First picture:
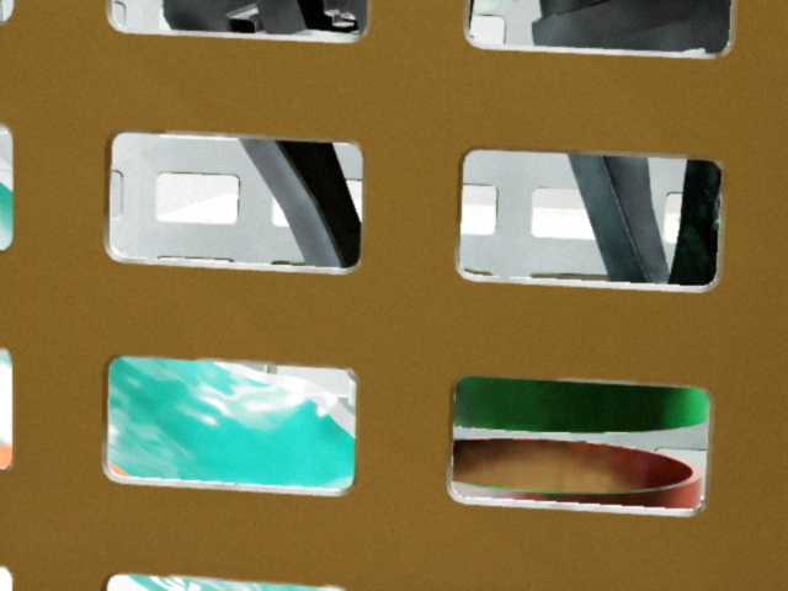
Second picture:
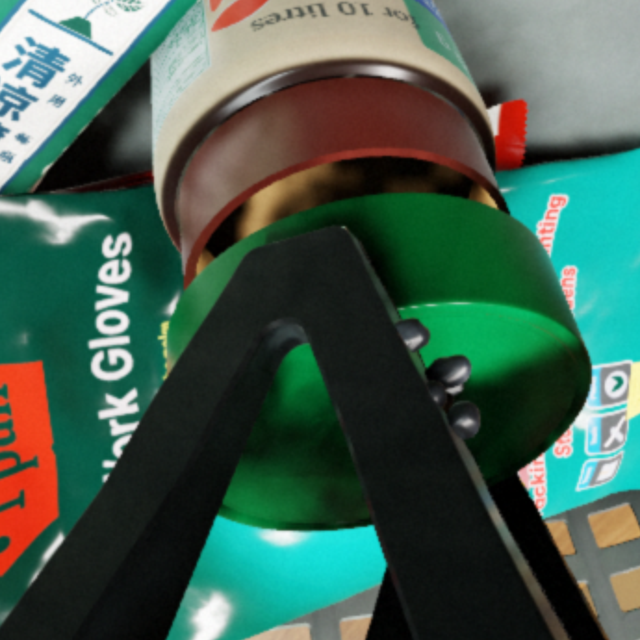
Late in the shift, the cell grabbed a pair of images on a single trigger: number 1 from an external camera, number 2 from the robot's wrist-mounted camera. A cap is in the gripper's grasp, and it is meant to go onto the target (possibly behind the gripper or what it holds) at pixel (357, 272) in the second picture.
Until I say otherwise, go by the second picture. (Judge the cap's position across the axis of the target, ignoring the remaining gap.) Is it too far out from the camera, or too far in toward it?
Too far out from the camera, 3.5 mm.

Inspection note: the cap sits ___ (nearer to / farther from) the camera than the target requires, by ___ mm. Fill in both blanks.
Farther from, 3.5 mm

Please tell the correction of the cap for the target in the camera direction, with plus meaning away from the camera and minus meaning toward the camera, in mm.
-3.5 mm
